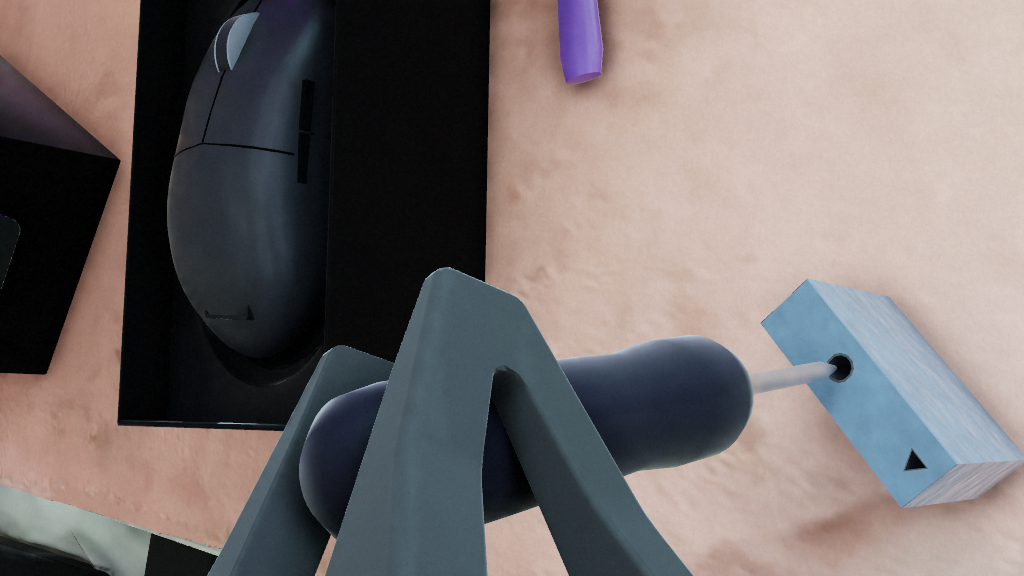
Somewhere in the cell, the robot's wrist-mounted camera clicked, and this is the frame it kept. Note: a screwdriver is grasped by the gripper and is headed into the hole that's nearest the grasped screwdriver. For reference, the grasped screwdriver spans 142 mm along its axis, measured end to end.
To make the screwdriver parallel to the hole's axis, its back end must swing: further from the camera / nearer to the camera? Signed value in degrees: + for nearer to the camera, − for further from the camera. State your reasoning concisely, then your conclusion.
If it were straight, the screwdriver would be seen about 25° from end-on
It's seen about 24° from end-on
Its back end leans 25 - 24 = 1° nearer to the camera, so its leading end points further from the camera
Final answer: -1
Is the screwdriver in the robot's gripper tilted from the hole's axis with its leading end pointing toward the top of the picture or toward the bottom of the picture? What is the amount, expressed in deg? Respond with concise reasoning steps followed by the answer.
Leading end at (834, 368)
50 mm back along its center line: (720, 393)
If it were straight, that would be at (712, 356)
The difference has a component of 35.8 px toward the bottom of the picture
At about 5.63 px/mm, that's 35.8 / 5.63 = 6.4 mm
Its back end leans asin(6.4 / 50) = 7° that way, so its leading end points toward the top of the picture
Final answer: 7° up
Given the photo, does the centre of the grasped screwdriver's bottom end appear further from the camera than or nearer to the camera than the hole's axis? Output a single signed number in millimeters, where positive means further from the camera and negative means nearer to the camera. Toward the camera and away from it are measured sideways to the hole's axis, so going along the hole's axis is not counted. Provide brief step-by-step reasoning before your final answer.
Leading end at (834, 368), hole at (839, 367)
Gap along the axis ≈ 3.3 mm
Pushed straight in, it lands at (841, 368)
Its miss has a component of 1.6 px nearer to the camera
Scale that way ≈ 4.44 px/mm
Offset = 1.6 / 4.44 = 0.4 mm
Final answer: -0.4
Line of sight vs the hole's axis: 25°
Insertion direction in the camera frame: [0.65, 0.10, 0.75]
